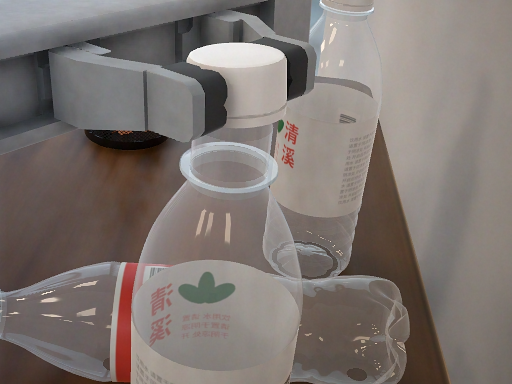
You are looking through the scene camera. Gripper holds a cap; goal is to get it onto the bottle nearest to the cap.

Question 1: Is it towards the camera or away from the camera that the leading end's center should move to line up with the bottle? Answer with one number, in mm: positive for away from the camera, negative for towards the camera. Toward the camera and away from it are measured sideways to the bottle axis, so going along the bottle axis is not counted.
4

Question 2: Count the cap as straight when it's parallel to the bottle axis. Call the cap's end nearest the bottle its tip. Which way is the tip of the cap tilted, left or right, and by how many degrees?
Right, 5 degrees

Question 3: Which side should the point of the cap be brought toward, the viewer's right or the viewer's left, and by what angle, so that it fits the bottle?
The viewer's left, 5°

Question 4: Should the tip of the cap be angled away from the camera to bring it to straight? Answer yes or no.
yes

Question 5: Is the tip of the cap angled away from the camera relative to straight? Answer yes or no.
no
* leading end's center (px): (237, 111)
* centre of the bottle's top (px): (229, 162)
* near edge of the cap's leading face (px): (235, 128)
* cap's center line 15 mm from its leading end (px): (236, 64)
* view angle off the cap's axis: 71 degrees
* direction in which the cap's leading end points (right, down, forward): [-0.01, 0.90, 0.43]
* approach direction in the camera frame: [-0.10, 0.86, 0.51]
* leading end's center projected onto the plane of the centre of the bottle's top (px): (231, 168)
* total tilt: 7 degrees
